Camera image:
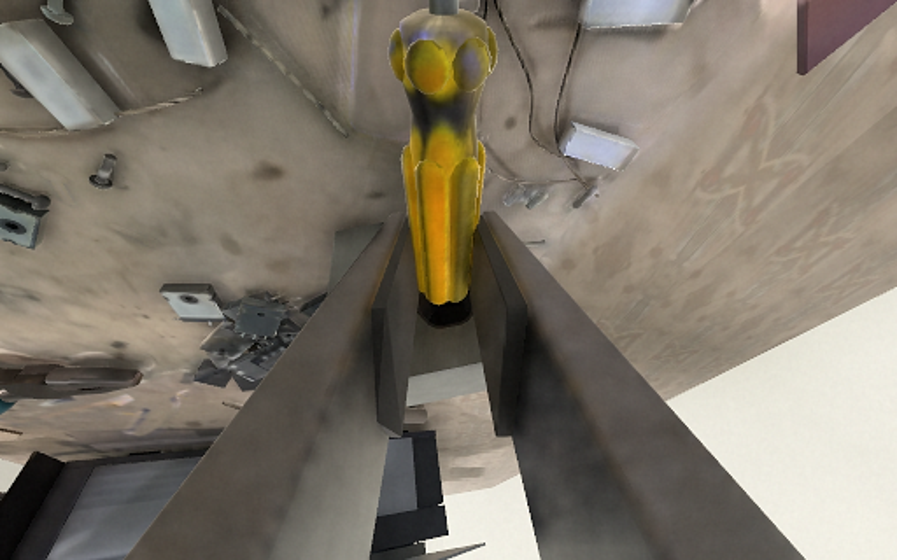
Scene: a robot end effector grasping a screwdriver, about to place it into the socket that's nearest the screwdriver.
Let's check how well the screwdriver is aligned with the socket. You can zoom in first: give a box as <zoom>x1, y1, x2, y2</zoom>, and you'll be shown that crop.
<zoom>250, 60, 590, 400</zoom>
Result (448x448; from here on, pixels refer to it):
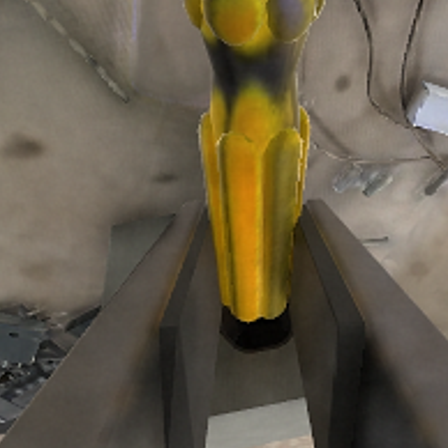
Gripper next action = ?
Swing the screwdriver's rear end 6° left, pivoting on its leading end. Shift the screwdriver 0.2 cm towards the camera. Then guide it straight in.
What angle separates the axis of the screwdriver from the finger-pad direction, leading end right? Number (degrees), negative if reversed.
-1
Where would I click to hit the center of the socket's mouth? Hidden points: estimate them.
(258, 316)
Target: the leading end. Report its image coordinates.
(255, 298)
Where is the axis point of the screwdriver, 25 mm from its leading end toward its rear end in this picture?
(255, 225)
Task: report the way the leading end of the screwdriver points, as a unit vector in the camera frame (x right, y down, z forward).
[-0.01, 0.63, 0.77]
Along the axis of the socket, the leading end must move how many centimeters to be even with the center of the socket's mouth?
0.6 cm
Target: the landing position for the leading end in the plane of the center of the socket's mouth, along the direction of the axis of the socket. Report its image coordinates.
(257, 312)
